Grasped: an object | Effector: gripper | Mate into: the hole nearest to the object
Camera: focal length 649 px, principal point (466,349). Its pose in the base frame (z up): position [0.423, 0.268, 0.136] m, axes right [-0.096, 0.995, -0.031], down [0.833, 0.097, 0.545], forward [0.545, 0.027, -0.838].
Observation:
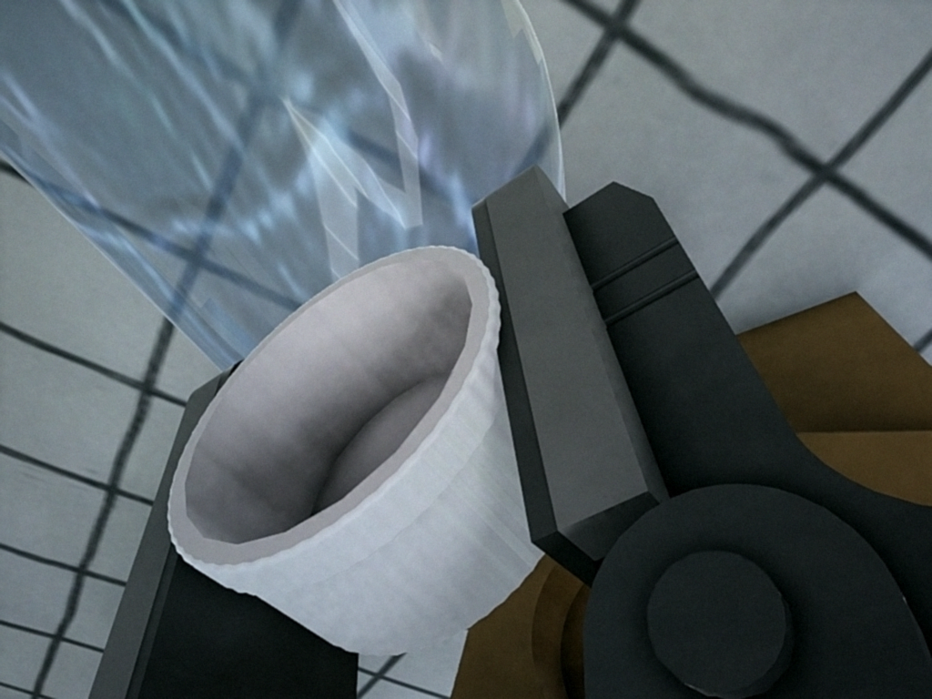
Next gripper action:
Swing the object's tail end 6° toward the bottom of the picture, pivoting on its leading end. Move the object 1.6 mm to the right and 1.7 mm toward the top of the picture. Then push it straight in.
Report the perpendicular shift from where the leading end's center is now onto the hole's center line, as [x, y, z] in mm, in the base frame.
[-1.4, 1.2, -1.5]
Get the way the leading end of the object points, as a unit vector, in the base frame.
[0.79, 0.60, -0.11]
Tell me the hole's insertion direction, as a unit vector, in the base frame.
[0.77, 0.60, -0.22]
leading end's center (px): (435,491)
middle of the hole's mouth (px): (633,626)
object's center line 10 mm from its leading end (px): (370,429)
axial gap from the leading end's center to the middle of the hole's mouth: 47.1 mm
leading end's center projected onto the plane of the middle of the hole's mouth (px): (624,641)
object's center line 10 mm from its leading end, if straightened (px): (368,439)
